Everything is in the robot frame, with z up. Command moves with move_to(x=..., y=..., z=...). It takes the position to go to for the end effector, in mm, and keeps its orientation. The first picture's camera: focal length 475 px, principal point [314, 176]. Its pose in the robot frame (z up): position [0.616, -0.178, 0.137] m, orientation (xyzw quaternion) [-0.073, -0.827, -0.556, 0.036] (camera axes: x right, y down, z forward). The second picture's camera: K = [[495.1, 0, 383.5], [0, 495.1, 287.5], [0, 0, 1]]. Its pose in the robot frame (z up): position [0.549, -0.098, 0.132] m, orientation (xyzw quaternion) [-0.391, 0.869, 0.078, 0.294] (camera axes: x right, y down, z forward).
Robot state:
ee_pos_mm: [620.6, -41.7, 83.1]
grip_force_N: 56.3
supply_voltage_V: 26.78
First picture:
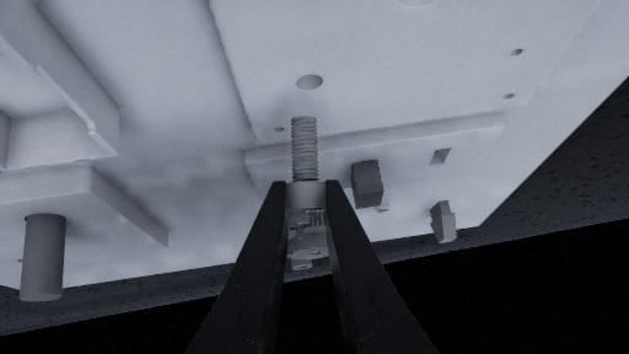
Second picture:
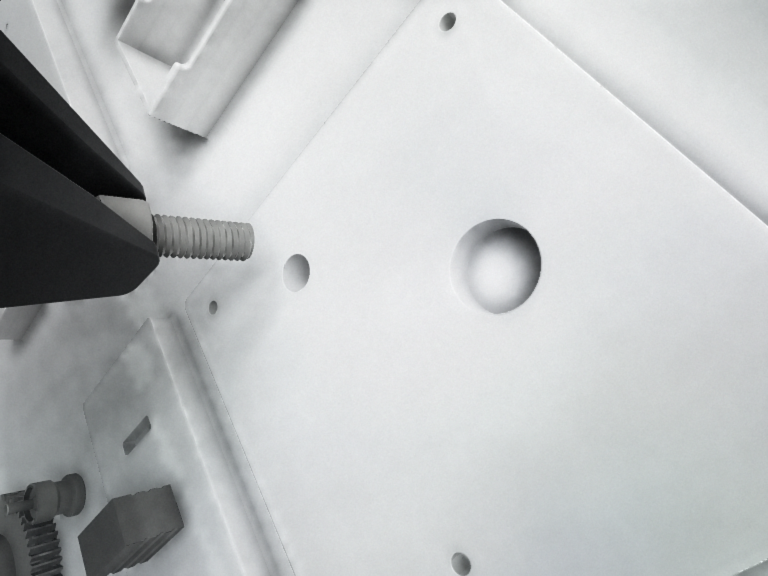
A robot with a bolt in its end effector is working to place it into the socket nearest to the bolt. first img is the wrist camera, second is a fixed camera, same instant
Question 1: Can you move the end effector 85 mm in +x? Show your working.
Now at [620.6, -41.7, 83.1]
Move by [85.0, 0.0, 0.0]
x: 620.6 + 85.0 = 705.6
y: -41.7 + 0.0 = -41.7
z: 83.1 + 0.0 = 83.1
Answer: move_to(x=705.6, y=-41.7, z=83.1)
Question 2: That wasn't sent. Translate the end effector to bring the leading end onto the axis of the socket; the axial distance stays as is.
move_to(x=617.1, y=-38.4, z=83.1)
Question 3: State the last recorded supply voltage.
26.78 V
